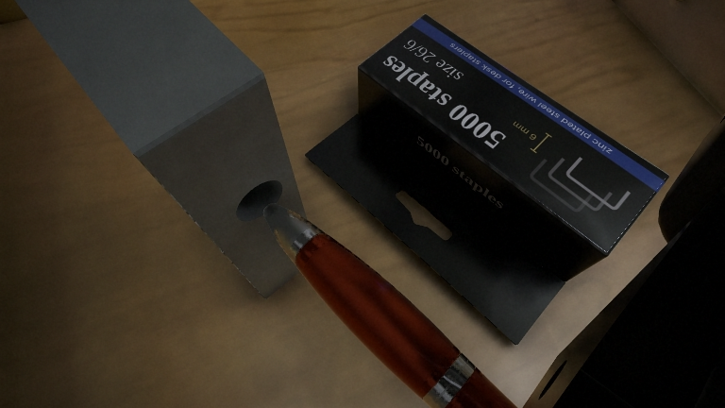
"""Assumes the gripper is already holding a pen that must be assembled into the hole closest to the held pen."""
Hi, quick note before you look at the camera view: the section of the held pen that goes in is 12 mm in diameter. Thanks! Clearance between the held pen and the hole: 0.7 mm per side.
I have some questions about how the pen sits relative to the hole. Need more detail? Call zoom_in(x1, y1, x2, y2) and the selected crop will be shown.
zoom_in(200, 110, 440, 350)
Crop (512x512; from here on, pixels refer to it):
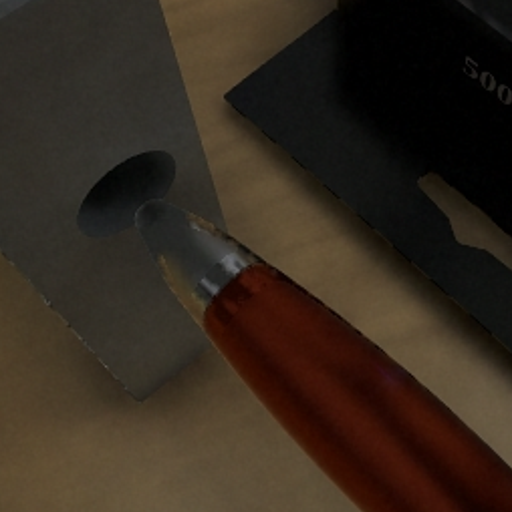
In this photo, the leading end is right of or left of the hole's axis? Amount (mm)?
right, 0.4 mm
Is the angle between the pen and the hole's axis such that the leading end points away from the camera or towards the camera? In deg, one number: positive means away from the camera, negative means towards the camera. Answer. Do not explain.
2
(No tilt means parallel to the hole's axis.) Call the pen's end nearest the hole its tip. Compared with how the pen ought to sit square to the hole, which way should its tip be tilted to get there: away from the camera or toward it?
Toward it
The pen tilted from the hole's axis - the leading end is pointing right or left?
left
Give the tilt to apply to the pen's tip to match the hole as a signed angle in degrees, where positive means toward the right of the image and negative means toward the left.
+4°
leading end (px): (146, 210)
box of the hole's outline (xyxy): [77, 150, 175, 237]
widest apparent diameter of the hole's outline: 119 px
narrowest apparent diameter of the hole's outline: 57 px
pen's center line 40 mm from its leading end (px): (412, 464)
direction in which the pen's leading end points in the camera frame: [-0.72, -0.61, 0.34]
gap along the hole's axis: 2.7 mm
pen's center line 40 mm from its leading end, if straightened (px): (391, 488)
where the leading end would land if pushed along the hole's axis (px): (132, 194)
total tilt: 5 degrees
